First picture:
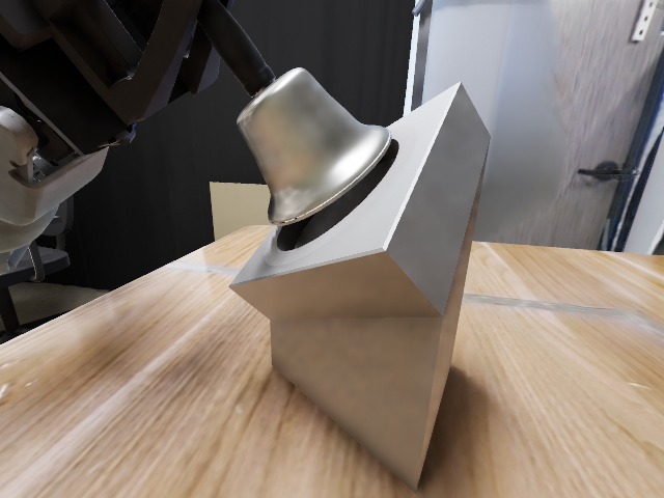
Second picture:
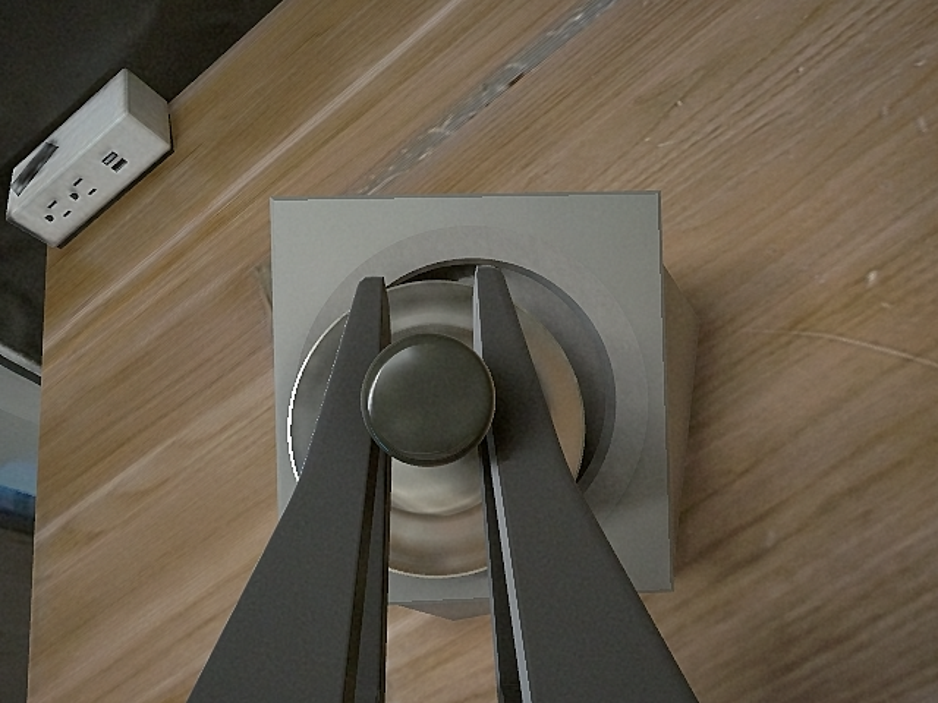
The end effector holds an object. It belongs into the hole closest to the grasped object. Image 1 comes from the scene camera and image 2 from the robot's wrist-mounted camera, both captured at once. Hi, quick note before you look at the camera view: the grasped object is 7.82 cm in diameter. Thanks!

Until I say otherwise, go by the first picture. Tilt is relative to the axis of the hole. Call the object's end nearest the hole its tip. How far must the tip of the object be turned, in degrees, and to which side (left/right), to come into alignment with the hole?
5 degrees, right

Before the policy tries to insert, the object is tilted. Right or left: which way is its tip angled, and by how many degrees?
Left, 5 degrees

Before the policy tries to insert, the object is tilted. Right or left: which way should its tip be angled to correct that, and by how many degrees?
Right, 5 degrees

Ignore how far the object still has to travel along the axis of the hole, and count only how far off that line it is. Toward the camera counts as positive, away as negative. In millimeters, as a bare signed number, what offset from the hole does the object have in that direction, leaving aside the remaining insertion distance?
-11.1

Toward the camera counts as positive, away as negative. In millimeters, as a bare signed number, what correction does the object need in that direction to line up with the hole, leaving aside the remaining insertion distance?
11.1

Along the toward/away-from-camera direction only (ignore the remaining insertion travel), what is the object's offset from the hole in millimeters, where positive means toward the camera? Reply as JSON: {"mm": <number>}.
{"mm": -11.1}

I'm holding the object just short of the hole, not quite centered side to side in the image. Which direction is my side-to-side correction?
Leftward.

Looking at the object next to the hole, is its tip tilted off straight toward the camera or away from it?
Its tip is tilted off away from the camera.

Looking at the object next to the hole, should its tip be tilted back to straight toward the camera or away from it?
Its tip should be tilted back toward the camera.

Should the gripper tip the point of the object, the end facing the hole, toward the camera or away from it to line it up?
Toward the camera
